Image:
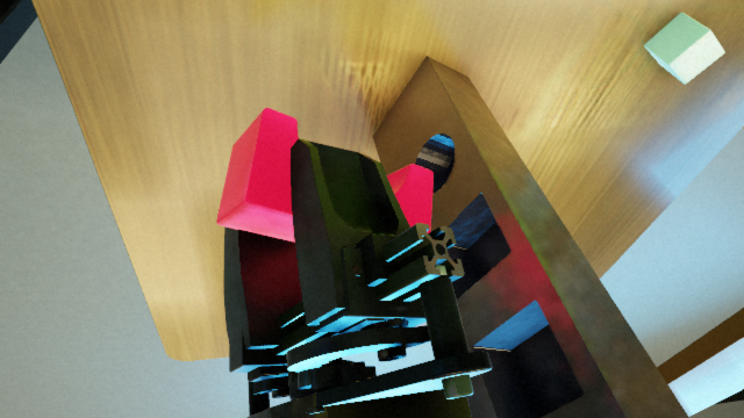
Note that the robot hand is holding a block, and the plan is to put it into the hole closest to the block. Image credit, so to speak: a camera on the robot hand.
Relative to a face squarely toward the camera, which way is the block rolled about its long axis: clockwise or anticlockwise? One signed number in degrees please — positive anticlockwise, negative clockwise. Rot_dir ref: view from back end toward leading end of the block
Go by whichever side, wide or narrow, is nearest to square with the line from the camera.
21

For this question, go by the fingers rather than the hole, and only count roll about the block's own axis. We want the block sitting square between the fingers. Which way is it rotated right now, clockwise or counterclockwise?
Right now it's rotated clockwise, by 15°.

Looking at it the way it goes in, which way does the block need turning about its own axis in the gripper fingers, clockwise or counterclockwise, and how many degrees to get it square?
15° counterclockwise

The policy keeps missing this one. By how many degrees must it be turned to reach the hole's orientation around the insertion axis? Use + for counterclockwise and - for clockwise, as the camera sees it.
29°

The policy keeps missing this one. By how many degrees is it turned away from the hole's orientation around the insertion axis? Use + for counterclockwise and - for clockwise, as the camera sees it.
-29°

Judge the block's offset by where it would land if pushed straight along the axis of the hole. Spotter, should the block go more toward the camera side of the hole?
No

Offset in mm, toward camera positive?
1.5 mm
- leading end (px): (404, 218)
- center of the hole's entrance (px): (468, 246)
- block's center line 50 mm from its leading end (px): (268, 177)
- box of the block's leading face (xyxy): [377, 170, 435, 262]
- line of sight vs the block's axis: 56°
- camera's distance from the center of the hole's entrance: 17.1 cm
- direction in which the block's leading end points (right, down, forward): [0.83, 0.25, 0.50]

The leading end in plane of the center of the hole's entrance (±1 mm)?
no
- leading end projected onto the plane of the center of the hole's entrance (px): (473, 237)
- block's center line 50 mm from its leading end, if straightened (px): (266, 181)
